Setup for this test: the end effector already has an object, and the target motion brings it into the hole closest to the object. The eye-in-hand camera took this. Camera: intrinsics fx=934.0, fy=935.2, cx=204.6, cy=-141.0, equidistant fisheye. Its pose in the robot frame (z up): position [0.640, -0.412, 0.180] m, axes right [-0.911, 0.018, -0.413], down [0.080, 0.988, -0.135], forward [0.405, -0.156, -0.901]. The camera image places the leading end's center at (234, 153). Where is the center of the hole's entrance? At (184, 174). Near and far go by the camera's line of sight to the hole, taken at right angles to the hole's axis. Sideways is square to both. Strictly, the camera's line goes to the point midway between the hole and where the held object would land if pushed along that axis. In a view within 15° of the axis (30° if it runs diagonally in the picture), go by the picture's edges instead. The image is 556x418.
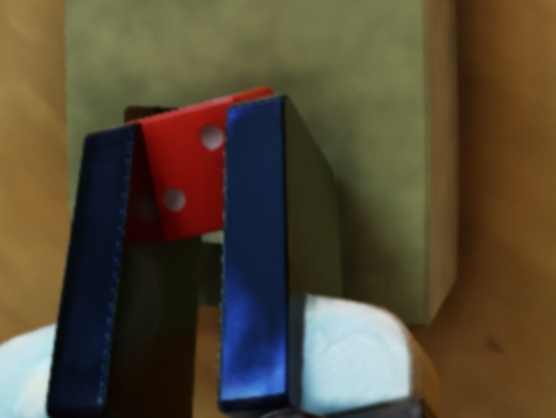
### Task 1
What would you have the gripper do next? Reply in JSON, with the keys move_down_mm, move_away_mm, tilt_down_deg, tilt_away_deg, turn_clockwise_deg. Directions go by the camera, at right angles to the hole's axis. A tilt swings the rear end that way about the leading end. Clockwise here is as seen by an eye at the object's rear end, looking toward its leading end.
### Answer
{"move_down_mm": 0.3, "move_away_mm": 9.2, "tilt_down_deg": -1, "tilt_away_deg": 4, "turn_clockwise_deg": 15}

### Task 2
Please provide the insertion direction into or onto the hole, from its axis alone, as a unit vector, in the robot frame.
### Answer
[0.00, 0.00, -1.00]

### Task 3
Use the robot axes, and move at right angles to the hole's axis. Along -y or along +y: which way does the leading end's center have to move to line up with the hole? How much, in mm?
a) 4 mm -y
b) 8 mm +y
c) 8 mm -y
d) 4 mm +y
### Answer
d

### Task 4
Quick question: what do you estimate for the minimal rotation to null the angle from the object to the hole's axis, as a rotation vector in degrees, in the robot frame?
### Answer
[-1, 5, 0]

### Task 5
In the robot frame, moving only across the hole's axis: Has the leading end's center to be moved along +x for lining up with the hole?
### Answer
Yes

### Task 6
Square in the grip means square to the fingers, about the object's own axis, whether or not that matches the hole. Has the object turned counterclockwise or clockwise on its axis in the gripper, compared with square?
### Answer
Counterclockwise

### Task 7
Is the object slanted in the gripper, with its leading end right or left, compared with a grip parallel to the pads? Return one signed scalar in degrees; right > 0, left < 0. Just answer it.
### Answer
+1
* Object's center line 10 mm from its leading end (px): (208, 165)
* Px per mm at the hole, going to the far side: 6.3
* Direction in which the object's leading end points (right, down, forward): [0.34, 0.15, 0.93]
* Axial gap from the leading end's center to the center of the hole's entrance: 2 mm
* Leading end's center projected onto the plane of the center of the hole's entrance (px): (239, 151)
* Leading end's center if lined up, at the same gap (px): (178, 177)
